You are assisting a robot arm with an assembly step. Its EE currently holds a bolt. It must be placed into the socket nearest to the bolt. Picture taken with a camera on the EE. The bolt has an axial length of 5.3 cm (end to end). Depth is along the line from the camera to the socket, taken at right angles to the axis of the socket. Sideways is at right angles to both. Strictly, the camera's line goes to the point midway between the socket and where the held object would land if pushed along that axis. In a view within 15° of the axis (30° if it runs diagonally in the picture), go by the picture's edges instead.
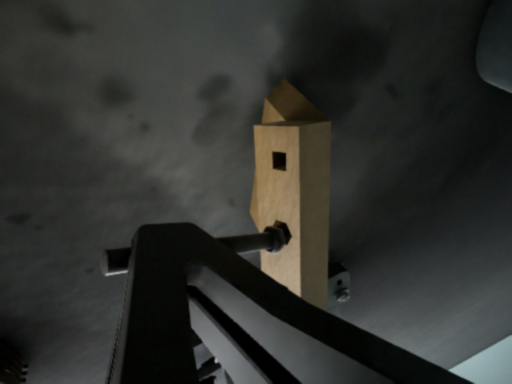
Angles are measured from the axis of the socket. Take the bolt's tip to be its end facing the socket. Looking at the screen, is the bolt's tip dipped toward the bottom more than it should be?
Yes
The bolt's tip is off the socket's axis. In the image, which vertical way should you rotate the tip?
Up
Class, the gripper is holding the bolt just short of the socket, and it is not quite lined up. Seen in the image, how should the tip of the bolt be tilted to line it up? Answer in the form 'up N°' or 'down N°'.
up 13°
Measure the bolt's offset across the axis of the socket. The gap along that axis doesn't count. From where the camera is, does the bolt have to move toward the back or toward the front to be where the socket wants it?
back
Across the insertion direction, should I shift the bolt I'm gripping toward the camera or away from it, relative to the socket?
I should shift it away from the camera.
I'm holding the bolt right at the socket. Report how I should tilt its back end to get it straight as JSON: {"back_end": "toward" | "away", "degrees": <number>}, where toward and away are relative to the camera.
{"back_end": "away", "degrees": 7}
